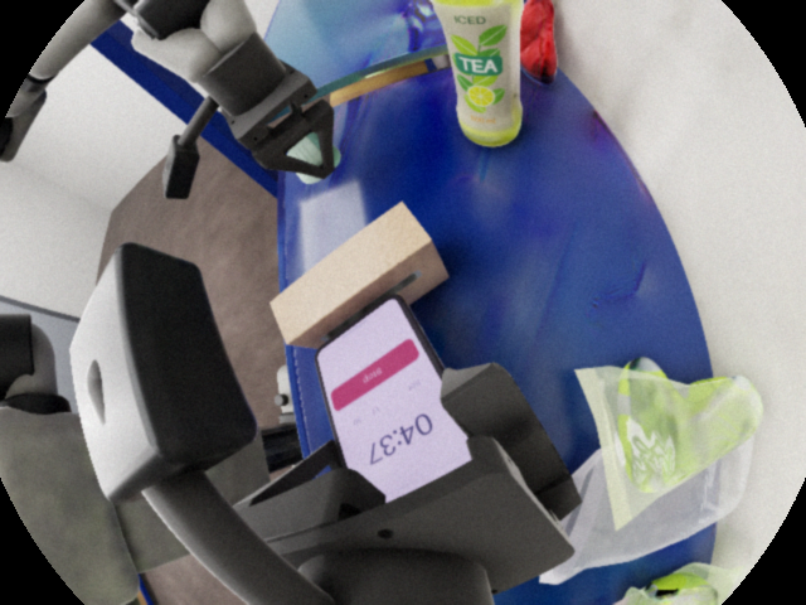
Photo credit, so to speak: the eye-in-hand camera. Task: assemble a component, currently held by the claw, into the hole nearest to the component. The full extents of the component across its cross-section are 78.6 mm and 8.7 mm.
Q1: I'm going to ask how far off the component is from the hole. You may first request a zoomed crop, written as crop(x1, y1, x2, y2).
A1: crop(180, 230, 520, 570)
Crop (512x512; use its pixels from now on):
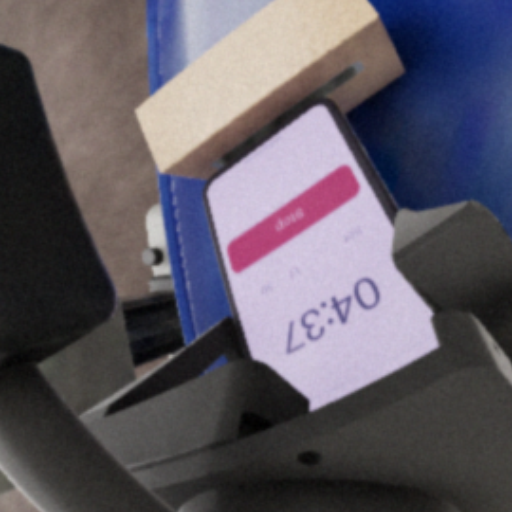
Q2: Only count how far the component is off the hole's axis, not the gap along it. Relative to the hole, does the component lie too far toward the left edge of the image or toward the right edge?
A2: It lies too far toward the left edge.
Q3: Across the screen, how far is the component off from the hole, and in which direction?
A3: 14.8 mm to the left
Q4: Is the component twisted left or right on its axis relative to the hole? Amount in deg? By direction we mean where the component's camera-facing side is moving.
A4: 0°
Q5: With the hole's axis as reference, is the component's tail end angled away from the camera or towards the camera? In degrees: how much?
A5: towards, 24°
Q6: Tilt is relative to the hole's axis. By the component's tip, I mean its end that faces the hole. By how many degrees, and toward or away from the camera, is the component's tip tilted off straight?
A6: 24 degrees, away from the camera.
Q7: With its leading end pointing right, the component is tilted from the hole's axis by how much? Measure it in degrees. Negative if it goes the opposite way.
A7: 5
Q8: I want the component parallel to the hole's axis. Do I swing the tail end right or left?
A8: right
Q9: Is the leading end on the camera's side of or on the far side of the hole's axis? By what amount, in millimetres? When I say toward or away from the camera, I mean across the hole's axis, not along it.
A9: Can't tell exactly from this view: probably between 10.0 mm to the camera's side and 1.0 mm to the far side. A closer look or another angle would help.
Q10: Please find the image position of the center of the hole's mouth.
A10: (285, 117)
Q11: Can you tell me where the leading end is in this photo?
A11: (263, 142)
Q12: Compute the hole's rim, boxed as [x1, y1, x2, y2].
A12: [214, 64, 358, 165]
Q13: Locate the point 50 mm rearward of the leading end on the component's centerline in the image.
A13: (296, 226)
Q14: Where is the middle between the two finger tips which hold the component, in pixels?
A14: (319, 280)
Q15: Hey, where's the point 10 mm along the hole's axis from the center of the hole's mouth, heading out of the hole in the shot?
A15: (295, 134)
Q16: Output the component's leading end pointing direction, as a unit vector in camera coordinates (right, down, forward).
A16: [-0.36, -0.63, 0.69]
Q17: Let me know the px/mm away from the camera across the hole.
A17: 0.8
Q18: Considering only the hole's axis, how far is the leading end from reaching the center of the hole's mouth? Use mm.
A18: 6.9 mm
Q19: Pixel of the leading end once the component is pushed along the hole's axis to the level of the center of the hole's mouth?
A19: (257, 130)
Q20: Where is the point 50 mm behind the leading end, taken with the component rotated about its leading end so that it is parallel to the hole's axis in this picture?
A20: (316, 234)
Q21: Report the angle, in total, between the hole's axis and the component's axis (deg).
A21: 25°
